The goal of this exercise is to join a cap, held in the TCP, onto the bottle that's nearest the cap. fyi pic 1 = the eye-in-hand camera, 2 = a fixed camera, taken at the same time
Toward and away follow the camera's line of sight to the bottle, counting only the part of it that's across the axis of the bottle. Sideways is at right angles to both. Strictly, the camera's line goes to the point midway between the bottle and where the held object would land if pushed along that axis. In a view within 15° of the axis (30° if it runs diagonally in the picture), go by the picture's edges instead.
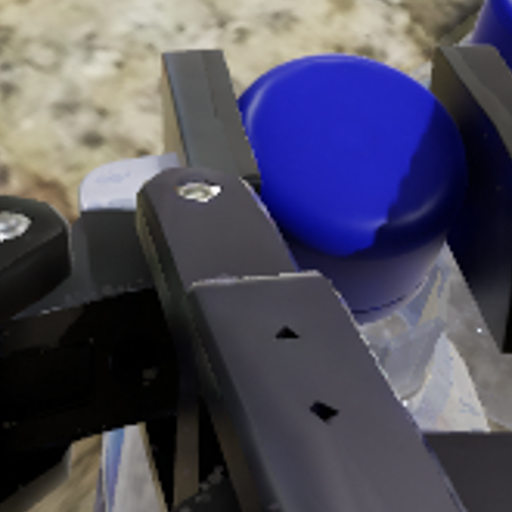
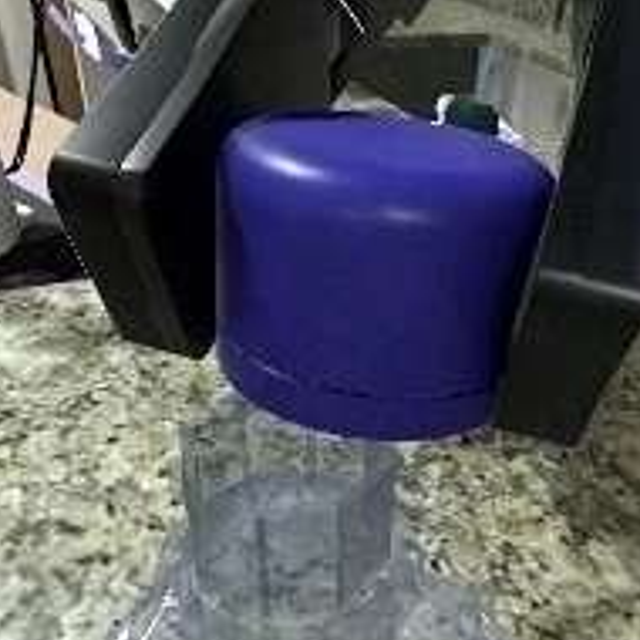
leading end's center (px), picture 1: (321, 226)
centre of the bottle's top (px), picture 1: (367, 273)
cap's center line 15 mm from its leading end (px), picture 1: (341, 162)
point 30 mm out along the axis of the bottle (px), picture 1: (418, 129)
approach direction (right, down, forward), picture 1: [-0.04, 0.72, 0.69]
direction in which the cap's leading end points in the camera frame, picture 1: [0.00, 0.64, 0.77]
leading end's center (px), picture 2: (371, 361)
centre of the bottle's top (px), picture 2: (287, 443)
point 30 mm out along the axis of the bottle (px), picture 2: (275, 160)
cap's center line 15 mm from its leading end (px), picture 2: (389, 206)
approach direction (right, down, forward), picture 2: [-0.07, 0.78, 0.62]
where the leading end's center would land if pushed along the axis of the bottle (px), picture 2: (366, 452)
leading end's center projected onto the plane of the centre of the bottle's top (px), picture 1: (306, 278)
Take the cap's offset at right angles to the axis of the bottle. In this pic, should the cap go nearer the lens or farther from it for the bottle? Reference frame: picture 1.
Farther
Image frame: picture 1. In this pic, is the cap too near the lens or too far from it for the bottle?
Too near
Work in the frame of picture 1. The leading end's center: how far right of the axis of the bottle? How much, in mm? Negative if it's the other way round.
-7.5
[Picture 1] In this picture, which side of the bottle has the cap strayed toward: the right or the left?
It has strayed toward the left.
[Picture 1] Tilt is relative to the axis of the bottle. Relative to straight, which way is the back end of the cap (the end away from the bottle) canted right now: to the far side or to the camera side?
Camera side
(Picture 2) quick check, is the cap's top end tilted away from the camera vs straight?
yes
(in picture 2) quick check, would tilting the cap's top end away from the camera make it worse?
yes
